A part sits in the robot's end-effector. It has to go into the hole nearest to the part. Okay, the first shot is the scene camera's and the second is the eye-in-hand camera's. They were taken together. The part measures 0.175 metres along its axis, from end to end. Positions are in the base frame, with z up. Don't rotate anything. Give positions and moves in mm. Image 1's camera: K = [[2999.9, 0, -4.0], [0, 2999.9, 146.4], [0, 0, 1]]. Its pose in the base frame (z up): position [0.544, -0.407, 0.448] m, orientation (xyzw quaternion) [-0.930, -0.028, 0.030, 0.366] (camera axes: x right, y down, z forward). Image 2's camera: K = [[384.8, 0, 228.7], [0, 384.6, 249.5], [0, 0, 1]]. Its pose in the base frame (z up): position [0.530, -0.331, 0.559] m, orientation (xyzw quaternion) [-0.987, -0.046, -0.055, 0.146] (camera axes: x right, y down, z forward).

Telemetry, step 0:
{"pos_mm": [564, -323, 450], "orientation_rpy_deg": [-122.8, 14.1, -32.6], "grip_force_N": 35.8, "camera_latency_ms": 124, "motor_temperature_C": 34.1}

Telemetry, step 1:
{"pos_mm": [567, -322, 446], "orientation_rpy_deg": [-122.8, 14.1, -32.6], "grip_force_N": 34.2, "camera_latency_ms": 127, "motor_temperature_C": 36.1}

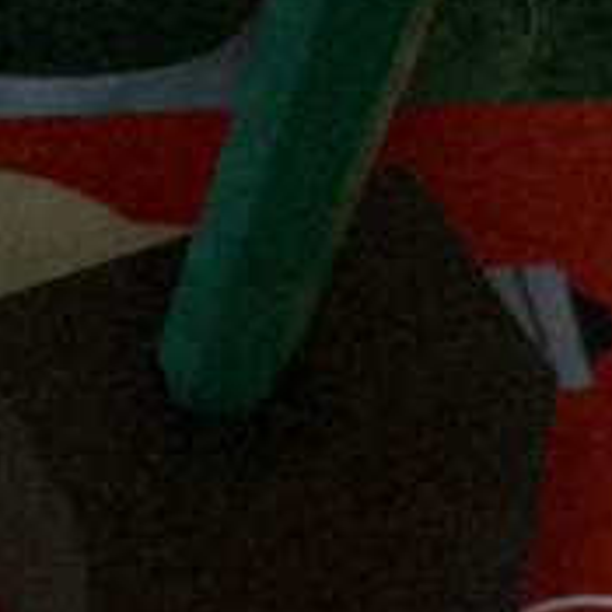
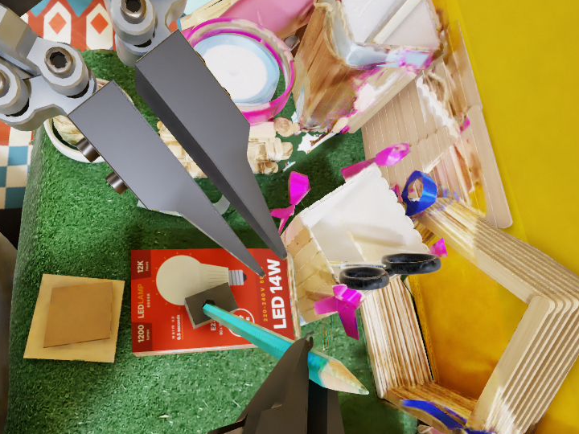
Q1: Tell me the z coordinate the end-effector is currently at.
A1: 446 mm
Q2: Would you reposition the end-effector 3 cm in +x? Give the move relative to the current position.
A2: [30, 0, 0]
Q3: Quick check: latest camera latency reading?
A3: 127 ms
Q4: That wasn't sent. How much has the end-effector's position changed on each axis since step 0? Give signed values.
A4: [3, 1, -4]
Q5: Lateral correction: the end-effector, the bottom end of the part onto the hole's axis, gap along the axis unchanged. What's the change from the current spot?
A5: [1, 2, 0]
